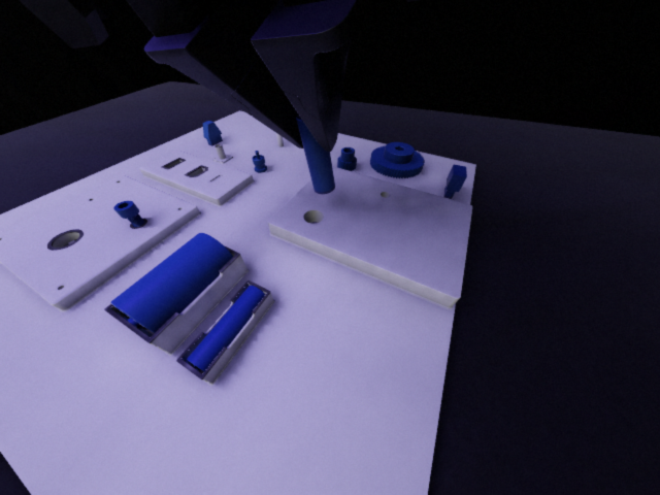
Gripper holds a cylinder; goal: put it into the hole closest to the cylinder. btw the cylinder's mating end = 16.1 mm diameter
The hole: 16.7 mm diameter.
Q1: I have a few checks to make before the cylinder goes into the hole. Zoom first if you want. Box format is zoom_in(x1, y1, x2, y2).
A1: zoom_in(260, 110, 400, 250)
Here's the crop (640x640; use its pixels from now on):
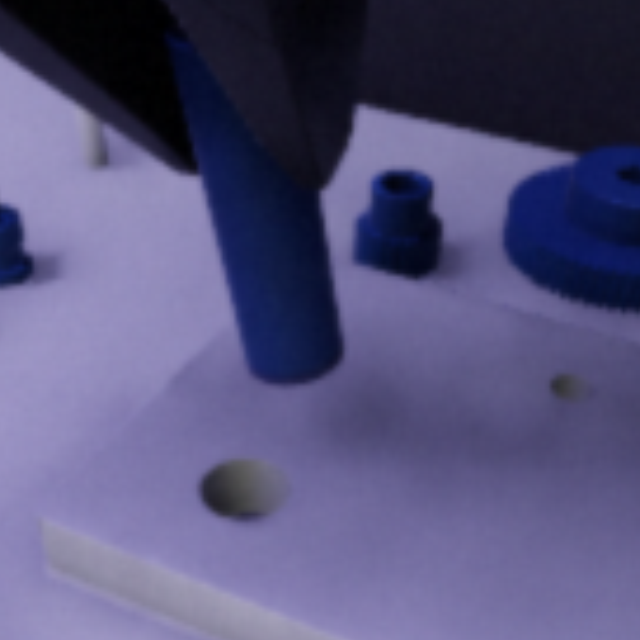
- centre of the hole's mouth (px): (245, 487)
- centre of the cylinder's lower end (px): (295, 357)
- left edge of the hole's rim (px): (199, 489)
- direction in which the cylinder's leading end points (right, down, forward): [0.15, 0.64, 0.75]
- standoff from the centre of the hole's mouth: 28.4 mm
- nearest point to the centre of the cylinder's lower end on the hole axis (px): (238, 354)
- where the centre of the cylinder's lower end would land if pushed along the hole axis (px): (296, 491)
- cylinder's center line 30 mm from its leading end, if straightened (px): (294, 171)
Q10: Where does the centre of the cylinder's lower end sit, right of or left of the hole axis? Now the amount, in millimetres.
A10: right, 9.3 mm
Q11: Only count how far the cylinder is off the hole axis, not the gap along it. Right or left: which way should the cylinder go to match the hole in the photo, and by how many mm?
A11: Left, 9.3 mm
